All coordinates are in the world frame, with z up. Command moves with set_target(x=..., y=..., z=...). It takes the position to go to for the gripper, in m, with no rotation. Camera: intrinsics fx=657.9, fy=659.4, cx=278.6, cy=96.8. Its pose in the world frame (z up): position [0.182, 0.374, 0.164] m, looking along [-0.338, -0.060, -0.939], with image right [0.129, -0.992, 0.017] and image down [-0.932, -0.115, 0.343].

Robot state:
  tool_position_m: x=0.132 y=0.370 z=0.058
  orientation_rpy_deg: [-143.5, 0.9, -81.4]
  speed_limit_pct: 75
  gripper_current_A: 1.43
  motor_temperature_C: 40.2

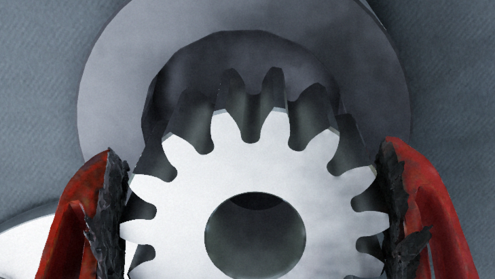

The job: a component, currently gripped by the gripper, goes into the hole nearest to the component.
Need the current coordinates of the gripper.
x=0.132 y=0.370 z=0.058
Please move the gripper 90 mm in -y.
set_target(x=0.132, y=0.280, z=0.058)
